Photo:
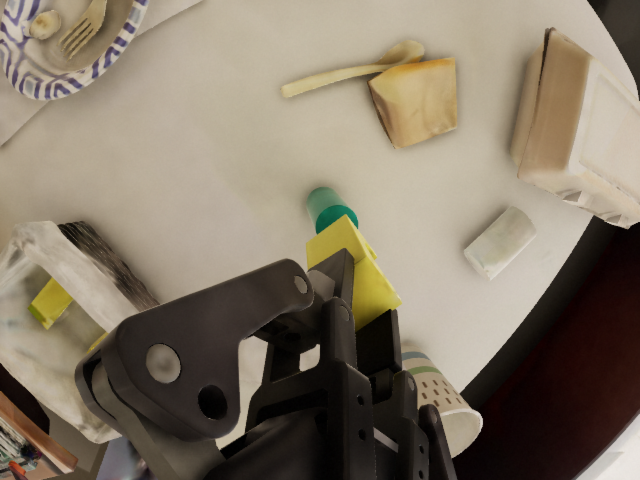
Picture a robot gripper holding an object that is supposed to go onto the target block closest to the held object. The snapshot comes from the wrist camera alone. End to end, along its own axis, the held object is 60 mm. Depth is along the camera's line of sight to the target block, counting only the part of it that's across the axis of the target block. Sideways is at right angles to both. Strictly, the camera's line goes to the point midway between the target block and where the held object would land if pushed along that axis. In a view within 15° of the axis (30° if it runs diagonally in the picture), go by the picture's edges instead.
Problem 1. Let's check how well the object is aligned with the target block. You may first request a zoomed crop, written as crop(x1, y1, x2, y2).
crop(290, 180, 440, 330)
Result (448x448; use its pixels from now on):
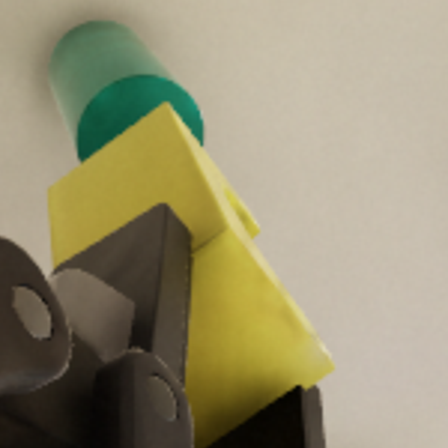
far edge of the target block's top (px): (170, 192)
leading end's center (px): (149, 200)

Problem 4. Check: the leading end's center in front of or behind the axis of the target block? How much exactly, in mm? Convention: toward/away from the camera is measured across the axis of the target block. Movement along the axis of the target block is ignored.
4 mm behind

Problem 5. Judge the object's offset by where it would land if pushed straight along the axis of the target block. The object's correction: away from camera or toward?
Toward the camera.

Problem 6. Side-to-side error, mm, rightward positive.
-5 mm

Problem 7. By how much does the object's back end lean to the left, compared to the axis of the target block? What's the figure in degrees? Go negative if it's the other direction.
4

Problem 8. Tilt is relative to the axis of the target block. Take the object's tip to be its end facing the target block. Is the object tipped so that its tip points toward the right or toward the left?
Its tip points toward the right.
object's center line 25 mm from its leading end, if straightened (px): (176, 253)
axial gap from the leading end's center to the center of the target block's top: 21 mm
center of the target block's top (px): (141, 139)
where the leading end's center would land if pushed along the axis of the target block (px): (131, 165)
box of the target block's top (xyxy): [75, 74, 205, 200]
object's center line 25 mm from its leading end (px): (167, 254)
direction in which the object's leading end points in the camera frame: [-0.07, -0.35, 0.93]
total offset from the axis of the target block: 6 mm
